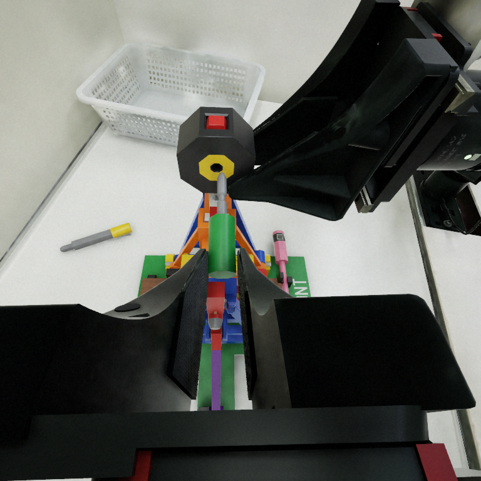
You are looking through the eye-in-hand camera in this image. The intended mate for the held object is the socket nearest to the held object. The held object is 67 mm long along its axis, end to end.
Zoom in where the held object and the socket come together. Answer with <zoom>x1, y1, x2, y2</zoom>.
<zoom>170, 130, 270, 230</zoom>
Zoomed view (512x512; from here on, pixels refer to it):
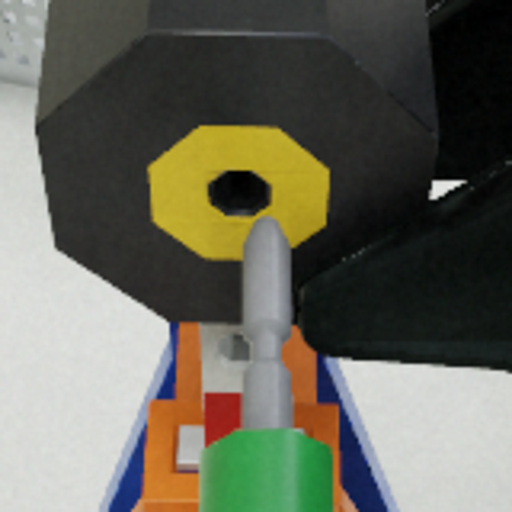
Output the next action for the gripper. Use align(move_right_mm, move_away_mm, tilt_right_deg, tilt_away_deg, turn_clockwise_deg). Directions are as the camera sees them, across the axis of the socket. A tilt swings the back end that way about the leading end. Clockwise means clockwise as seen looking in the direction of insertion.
align(-3.3, -1.5, 1, -8, 0)
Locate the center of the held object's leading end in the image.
[266, 222]
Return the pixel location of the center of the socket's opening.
[239, 195]
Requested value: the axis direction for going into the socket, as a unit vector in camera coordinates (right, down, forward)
[-0.05, -0.85, 0.52]
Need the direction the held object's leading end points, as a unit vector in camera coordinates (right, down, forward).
[-0.03, -0.92, 0.40]
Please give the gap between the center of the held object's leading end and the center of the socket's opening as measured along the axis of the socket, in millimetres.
3 mm
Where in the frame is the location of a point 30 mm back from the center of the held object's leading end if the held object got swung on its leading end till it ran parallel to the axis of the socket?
[270, 414]
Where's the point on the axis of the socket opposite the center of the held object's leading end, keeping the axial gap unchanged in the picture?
[240, 212]
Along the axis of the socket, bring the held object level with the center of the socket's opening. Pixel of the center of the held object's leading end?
[266, 205]
